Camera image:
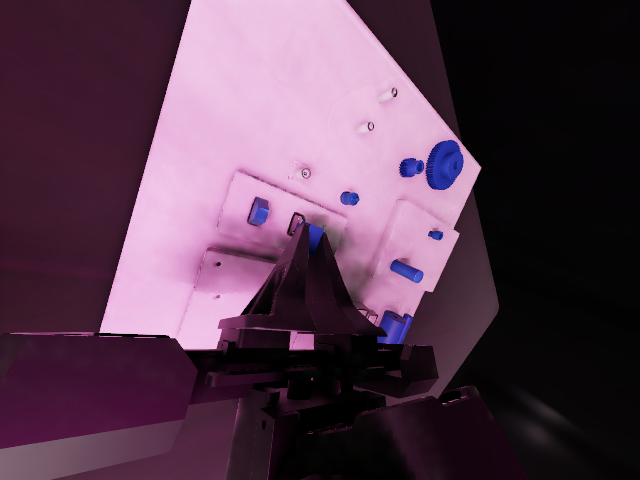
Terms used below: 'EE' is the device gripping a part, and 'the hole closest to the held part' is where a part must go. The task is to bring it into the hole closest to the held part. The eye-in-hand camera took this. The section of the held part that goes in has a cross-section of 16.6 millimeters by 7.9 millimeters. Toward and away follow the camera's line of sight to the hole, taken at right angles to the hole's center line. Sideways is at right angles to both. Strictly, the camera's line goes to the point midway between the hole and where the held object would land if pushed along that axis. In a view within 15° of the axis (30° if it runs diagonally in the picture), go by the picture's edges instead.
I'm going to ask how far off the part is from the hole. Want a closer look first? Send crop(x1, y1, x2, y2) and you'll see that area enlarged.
crop(240, 180, 340, 280)
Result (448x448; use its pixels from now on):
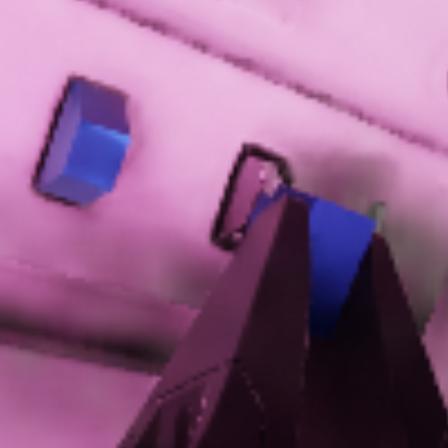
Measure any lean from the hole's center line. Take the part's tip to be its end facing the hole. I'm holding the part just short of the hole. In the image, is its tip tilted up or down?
Down
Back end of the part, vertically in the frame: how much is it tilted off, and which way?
3°, up
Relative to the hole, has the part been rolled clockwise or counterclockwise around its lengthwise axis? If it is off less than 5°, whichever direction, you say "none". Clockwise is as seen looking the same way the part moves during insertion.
none
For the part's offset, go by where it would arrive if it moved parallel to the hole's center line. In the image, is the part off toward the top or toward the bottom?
Bottom
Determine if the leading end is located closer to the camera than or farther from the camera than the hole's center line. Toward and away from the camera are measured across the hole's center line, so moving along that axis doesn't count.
closer
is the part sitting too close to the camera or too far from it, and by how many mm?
too close to the camera, 3.7 mm
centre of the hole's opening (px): (254, 203)
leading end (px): (260, 239)
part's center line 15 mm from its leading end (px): (293, 255)
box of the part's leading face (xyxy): [227, 190, 288, 281]
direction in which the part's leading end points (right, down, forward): [-0.48, -0.22, 0.85]
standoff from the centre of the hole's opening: 19.4 mm
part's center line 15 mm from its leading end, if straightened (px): (291, 260)
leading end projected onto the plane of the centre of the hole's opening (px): (226, 216)
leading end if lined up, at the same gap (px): (290, 224)
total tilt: 3°
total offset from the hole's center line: 6.5 mm
